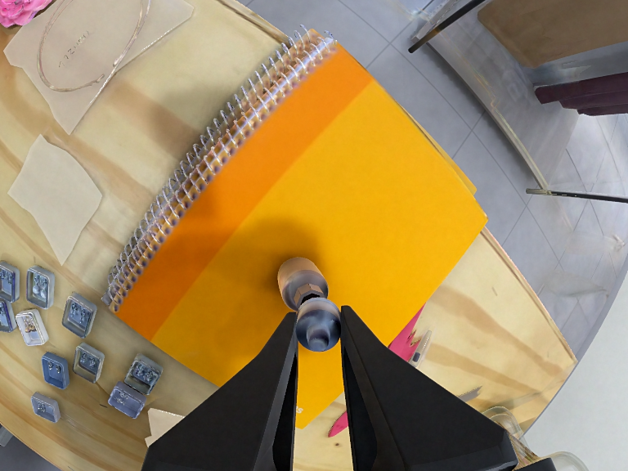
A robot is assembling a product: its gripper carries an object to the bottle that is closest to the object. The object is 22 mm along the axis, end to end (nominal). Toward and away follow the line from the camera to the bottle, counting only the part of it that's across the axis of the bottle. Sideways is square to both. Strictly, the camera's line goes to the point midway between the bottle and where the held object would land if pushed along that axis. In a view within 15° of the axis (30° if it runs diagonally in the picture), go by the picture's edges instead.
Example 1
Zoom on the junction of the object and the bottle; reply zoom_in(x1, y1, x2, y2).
zoom_in(290, 270, 390, 370)
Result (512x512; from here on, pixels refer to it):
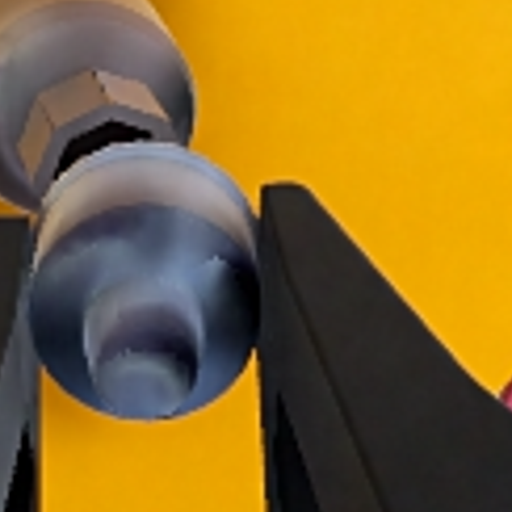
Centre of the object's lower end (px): [148, 250]
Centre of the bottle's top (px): [112, 177]
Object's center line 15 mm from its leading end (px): [147, 334]
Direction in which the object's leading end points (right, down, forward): [0.02, -0.10, 0.99]
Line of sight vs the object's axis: 21 degrees
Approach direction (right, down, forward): [-0.19, -0.17, 0.97]

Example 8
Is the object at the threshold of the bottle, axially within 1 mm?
No
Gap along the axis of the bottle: 0.013 m
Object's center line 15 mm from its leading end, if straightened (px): [196, 348]
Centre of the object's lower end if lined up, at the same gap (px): [145, 243]
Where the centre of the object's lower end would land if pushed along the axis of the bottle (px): [115, 184]

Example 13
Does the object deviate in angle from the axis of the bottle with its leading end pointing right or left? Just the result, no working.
Right

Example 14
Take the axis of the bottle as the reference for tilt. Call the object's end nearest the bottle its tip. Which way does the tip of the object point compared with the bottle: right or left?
Right

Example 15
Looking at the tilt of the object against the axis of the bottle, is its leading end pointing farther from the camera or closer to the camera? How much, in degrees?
9 degrees farther

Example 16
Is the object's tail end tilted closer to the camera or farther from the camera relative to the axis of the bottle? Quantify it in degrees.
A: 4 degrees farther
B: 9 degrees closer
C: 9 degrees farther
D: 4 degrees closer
B
